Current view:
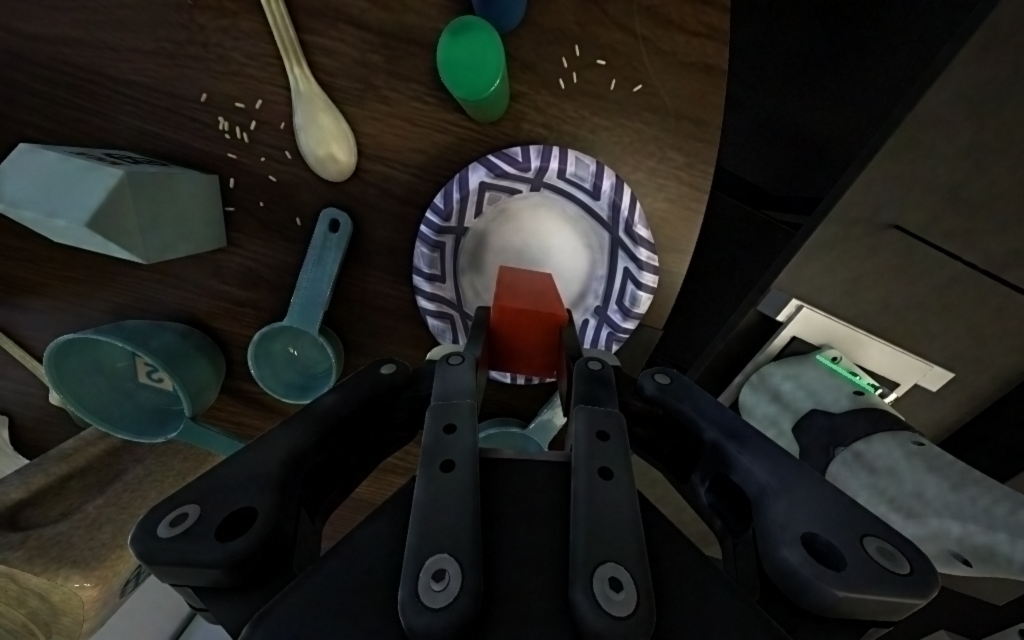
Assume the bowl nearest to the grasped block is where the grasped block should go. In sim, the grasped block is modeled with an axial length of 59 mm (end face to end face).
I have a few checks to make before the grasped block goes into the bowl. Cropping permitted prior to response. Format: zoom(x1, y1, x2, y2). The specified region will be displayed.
zoom(380, 50, 780, 450)
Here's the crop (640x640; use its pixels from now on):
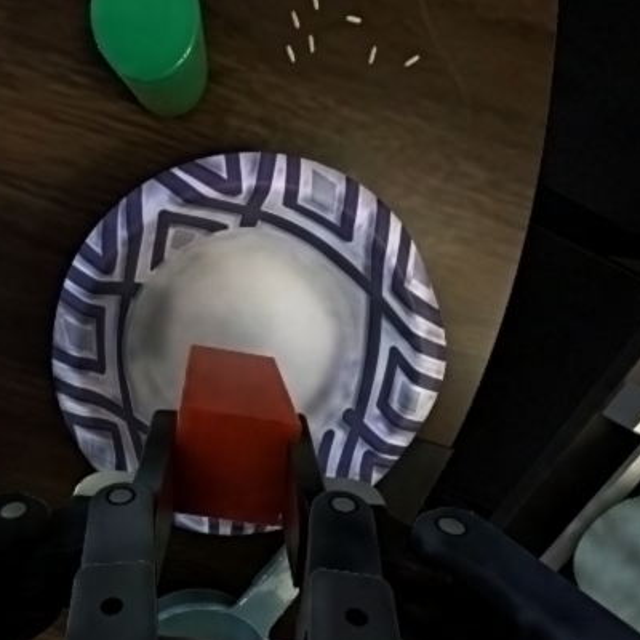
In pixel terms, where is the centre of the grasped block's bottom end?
(225,390)
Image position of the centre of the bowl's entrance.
(244,373)
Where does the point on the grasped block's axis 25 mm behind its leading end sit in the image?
(227,417)
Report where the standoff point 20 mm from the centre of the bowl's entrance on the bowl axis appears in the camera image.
(246,390)
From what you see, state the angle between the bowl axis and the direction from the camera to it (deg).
18°
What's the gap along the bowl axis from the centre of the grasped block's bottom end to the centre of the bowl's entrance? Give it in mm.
19.9 mm
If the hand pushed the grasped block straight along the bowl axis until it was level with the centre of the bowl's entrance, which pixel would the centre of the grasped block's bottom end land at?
(226,373)
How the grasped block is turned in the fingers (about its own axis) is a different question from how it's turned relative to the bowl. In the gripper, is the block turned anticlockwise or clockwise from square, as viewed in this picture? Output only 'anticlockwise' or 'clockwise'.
clockwise
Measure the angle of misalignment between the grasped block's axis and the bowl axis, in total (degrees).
1°
